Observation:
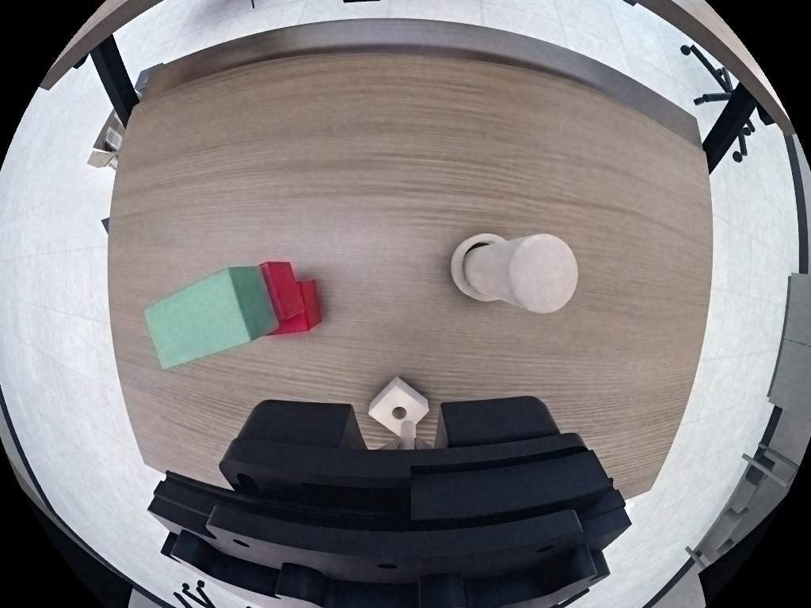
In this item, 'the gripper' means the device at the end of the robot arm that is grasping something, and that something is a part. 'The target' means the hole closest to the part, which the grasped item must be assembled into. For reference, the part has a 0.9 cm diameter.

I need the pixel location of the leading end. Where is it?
(408, 426)

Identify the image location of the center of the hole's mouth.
(399, 413)

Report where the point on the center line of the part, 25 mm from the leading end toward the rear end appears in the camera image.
(407, 445)

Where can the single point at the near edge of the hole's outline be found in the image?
(399, 407)

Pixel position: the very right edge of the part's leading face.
(415, 426)

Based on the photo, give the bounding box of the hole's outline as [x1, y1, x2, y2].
[392, 407, 406, 419]

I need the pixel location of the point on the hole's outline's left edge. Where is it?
(392, 413)

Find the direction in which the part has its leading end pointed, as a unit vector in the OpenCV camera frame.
[0.02, -0.02, 1.00]

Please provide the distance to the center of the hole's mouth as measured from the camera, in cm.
19.8 cm

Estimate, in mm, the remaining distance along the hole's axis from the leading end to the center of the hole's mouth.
17 mm

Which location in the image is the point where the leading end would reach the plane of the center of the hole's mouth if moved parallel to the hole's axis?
(407, 413)

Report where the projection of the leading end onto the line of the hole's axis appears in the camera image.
(398, 426)

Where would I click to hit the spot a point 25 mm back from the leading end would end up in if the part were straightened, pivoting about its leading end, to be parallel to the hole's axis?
(408, 450)

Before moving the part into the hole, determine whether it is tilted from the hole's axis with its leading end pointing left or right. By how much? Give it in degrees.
right, 1°

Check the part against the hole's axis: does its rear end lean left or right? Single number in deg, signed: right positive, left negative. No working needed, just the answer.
-1

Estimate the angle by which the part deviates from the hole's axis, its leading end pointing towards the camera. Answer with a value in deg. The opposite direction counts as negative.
-6

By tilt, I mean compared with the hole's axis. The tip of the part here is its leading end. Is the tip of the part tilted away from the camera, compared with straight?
Yes

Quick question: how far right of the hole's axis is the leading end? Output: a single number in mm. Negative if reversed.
6

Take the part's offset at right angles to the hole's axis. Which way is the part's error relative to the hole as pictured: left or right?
Right
